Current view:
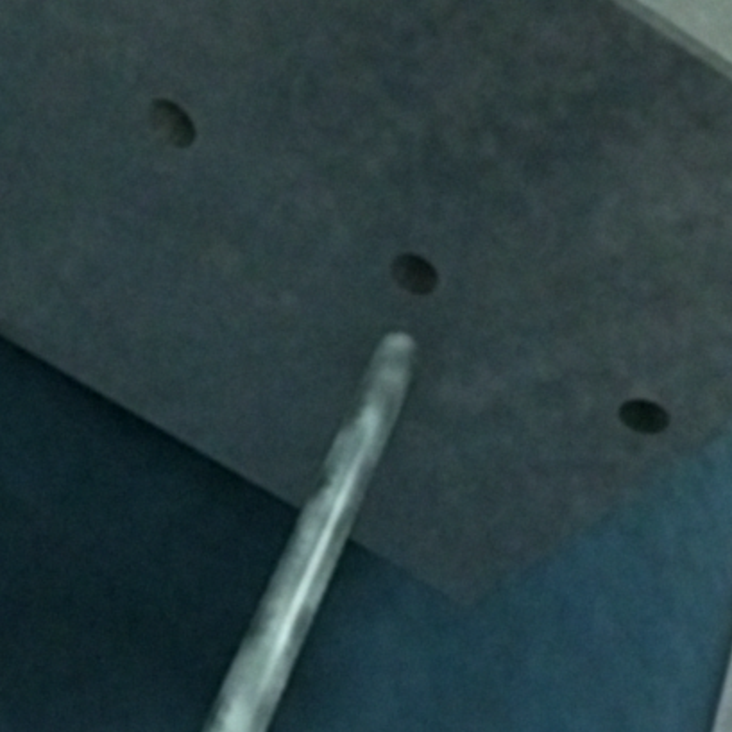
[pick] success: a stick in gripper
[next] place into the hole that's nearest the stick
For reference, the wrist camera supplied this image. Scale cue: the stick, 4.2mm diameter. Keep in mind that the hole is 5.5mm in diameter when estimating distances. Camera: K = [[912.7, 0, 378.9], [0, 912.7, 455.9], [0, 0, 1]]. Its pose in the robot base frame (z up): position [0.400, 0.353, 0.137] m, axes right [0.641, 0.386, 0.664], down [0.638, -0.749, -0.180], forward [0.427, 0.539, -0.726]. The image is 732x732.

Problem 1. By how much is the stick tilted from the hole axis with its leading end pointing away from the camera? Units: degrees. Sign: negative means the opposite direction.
-1
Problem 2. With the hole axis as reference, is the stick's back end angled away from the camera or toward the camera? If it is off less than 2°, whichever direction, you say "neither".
neither
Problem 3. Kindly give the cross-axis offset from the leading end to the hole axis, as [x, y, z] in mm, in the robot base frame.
[-2.8, 0.0, 0.1]
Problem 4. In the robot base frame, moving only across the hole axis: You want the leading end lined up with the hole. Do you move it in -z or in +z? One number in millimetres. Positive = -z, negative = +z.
-0.1
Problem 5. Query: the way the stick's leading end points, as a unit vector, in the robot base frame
[-0.07, 1.00, -0.02]
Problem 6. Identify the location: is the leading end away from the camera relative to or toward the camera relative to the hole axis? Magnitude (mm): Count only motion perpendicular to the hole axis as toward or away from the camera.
away, 1.4 mm
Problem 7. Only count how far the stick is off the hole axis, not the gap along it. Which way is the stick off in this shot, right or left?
It's off to the right.
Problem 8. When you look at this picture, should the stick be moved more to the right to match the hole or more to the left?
left
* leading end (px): (403,343)
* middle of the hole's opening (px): (414,274)
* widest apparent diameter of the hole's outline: 54 px
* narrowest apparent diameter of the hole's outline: 37 px
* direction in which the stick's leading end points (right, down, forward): [0.33, -0.79, 0.52]
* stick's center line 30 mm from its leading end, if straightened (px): (268,590)
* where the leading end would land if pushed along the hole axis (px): (430,294)
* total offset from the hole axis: 2.8 mm
